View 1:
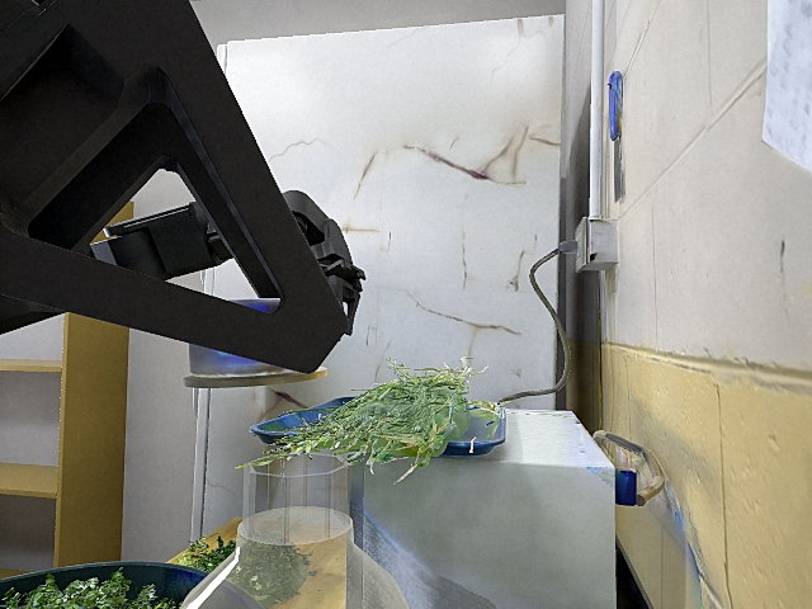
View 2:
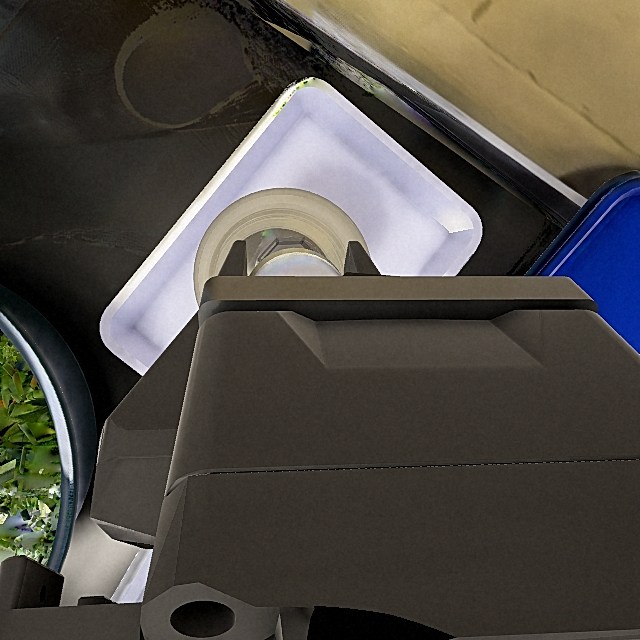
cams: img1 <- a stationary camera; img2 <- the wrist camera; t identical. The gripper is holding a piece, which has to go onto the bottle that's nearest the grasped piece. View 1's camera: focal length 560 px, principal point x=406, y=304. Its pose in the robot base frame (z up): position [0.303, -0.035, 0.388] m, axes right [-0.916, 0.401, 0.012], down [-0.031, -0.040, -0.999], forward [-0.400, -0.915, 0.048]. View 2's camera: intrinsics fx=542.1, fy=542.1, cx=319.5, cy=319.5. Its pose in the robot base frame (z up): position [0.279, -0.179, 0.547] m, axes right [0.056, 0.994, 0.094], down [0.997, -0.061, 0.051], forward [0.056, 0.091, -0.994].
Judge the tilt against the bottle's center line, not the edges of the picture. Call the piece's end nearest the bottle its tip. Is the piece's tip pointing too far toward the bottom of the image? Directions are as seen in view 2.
No

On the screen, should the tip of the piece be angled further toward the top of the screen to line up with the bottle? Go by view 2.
No

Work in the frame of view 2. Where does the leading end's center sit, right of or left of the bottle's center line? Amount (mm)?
0 mm

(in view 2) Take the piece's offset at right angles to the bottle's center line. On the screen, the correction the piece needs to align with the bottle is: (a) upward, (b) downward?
(a) upward
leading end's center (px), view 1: x=257, y=379
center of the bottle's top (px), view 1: x=297, y=463
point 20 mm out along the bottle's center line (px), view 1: x=299, y=380
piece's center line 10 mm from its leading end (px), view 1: x=255, y=336
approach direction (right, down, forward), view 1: [-0.01, 1.00, -0.05]
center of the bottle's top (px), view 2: x=291, y=271
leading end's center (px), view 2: x=295, y=300
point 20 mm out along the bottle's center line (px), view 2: x=294, y=268
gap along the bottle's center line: 21 mm
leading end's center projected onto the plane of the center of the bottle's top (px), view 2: x=292, y=299
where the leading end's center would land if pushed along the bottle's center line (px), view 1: x=255, y=467
